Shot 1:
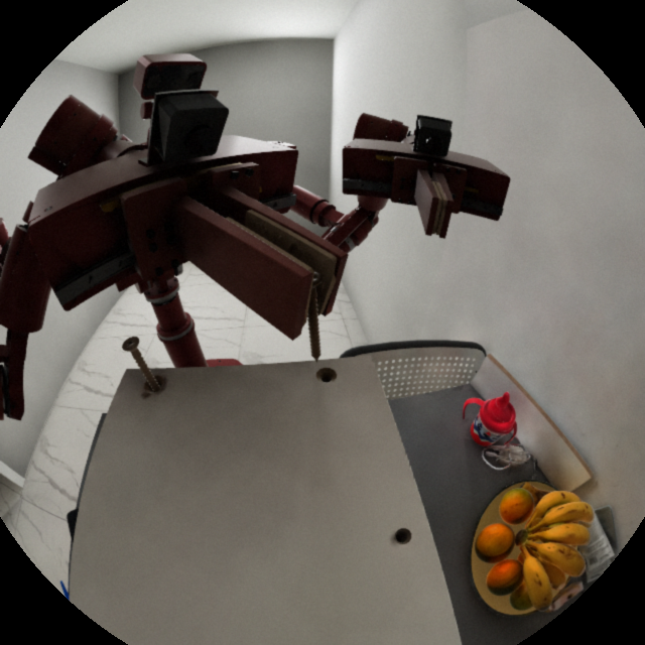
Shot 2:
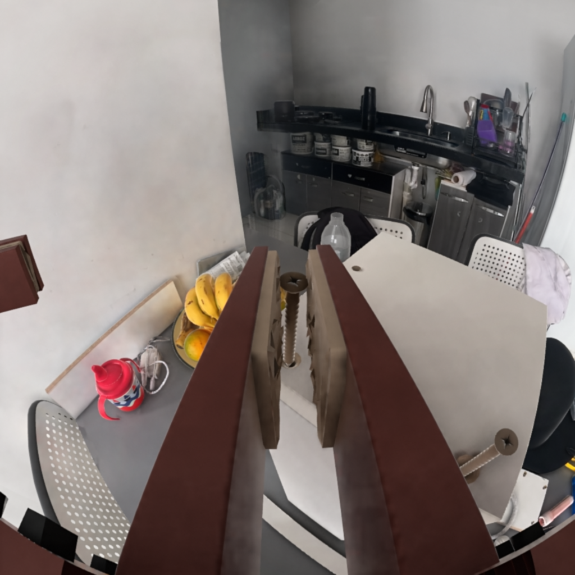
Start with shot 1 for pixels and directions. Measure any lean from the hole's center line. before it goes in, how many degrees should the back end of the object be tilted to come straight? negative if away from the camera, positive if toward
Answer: -3.6°

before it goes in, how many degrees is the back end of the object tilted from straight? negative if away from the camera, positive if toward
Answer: +3.6°

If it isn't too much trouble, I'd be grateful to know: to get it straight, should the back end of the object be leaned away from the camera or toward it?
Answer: Away

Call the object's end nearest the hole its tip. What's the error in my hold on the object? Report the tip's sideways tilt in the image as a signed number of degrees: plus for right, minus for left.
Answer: 3.4°

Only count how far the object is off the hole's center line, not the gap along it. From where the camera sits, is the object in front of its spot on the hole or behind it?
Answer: behind

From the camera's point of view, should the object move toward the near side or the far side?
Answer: Toward the near side.

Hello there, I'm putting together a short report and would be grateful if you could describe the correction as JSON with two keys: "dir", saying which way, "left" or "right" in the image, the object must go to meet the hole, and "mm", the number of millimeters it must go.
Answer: {"dir": "right", "mm": 4}

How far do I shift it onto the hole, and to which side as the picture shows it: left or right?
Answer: 4 mm to the right
